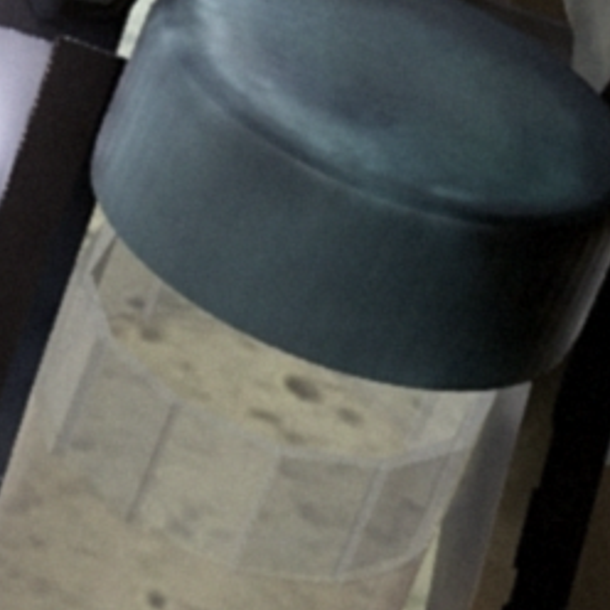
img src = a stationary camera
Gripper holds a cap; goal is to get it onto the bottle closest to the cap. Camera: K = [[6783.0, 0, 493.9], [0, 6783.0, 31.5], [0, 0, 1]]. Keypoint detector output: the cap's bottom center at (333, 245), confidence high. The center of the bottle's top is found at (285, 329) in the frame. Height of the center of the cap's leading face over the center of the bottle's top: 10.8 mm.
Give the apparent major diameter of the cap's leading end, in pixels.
517 px

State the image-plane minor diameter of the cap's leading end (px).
235 px

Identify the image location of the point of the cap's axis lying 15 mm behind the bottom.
(398, 85)

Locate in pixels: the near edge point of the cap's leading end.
(288, 358)

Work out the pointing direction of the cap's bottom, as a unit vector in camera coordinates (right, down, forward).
[-0.35, 0.84, 0.41]

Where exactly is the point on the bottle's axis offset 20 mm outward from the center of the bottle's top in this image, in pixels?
(367, 127)

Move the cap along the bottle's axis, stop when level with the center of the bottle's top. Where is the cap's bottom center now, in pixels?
(289, 354)

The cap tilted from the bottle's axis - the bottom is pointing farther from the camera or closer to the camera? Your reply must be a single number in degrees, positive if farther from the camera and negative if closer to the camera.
-4

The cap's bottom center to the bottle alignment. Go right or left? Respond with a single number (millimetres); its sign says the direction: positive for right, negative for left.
-1.0

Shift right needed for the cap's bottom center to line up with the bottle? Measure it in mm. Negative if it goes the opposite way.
-1.0

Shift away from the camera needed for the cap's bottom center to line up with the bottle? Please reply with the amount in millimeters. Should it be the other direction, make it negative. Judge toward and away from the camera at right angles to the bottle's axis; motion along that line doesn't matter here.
3.3

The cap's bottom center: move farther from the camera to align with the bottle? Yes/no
yes

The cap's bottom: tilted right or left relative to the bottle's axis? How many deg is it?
0 deg

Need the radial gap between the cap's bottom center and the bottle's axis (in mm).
3.4 mm
